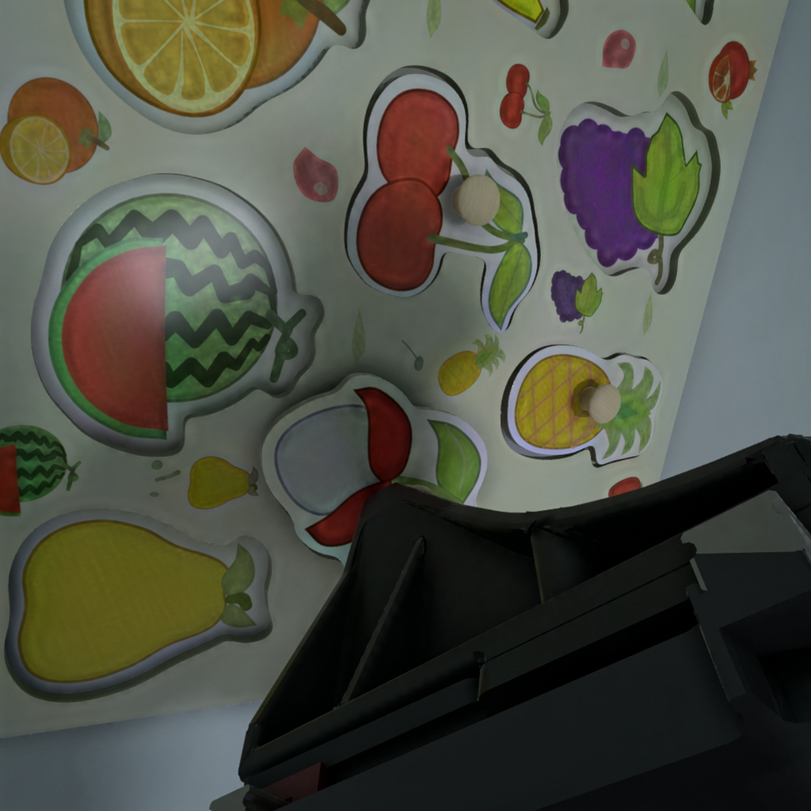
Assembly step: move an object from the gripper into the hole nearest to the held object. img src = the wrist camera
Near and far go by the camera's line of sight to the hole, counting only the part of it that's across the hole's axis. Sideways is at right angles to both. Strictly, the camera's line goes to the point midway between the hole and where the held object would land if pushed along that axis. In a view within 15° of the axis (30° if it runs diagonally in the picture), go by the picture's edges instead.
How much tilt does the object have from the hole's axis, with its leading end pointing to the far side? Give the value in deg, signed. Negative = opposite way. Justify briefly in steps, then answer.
If it were straight, the object would be seen about 35° from end-on
It's seen about 28° from end-on
Its back end leans 35 - 28 = 7° to the near side, so its leading end points to the far side
Final answer: 7
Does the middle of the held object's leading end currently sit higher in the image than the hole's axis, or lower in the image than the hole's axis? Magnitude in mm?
1.0 mm higher
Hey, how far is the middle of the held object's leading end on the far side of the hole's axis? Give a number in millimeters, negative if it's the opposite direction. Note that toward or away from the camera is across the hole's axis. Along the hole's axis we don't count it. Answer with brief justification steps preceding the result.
Leading end at [390, 483], hole at [390, 488]
Gap along the axis ≈ 6.4 mm
Pushed straight in, it lands at [380, 476]
Its miss has a component of 15.5 px to the near side
Scale that way ≈ 2.85 px/mm
Offset = 15.5 / 2.85 = 5.4 mm
Final answer: -5.4
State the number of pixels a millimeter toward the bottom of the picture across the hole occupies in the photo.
3.4
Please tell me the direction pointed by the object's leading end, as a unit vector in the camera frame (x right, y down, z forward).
[-0.35, -0.23, 0.91]
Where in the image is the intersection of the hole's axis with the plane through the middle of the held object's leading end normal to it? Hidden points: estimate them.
[400, 496]
